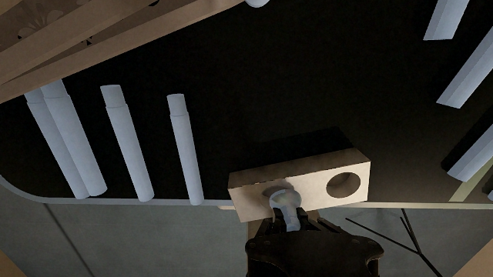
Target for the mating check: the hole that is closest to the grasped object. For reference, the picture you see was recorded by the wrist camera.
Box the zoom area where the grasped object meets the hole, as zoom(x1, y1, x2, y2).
zoom(220, 140, 320, 240)
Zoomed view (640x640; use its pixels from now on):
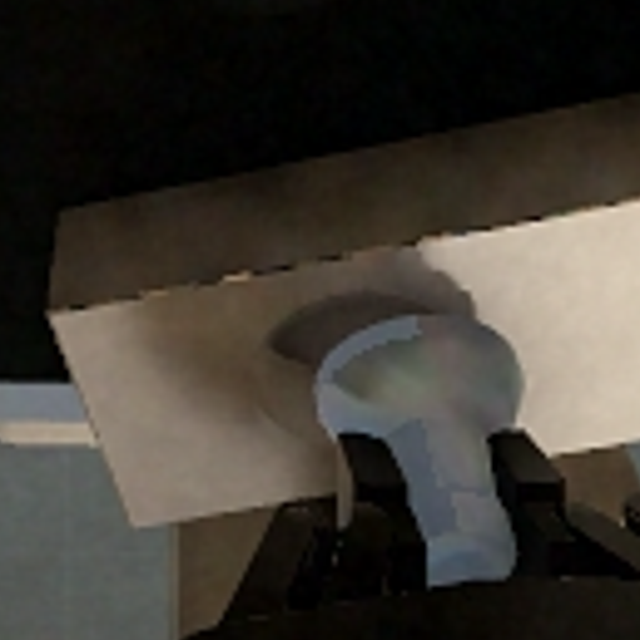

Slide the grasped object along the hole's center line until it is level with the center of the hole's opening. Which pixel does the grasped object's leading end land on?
[411, 361]

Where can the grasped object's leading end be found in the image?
[416, 380]

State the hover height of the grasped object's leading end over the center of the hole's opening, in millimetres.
4.4

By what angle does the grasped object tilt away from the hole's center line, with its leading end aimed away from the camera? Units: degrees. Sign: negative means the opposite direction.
-8.3

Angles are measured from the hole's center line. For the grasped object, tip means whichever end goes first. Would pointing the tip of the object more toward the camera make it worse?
Yes

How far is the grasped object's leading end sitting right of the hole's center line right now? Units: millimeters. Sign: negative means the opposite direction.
9.9

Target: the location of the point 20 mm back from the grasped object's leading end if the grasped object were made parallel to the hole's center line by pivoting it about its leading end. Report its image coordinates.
[443, 476]

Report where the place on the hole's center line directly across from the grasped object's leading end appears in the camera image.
[360, 391]

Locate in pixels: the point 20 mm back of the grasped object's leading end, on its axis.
[441, 488]

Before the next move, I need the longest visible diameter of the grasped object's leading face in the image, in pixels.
205

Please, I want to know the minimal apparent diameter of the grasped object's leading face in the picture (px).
122
